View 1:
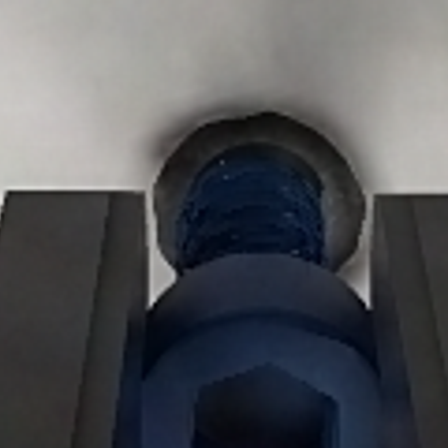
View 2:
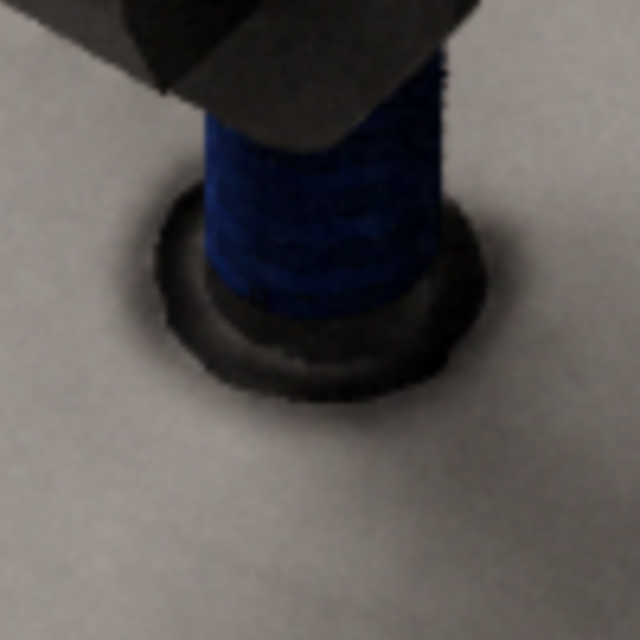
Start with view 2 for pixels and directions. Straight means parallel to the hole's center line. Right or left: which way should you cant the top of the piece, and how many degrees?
Right, 6 degrees
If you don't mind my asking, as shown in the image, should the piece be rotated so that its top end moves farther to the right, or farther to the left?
Its top end should move 6° farther to the right.
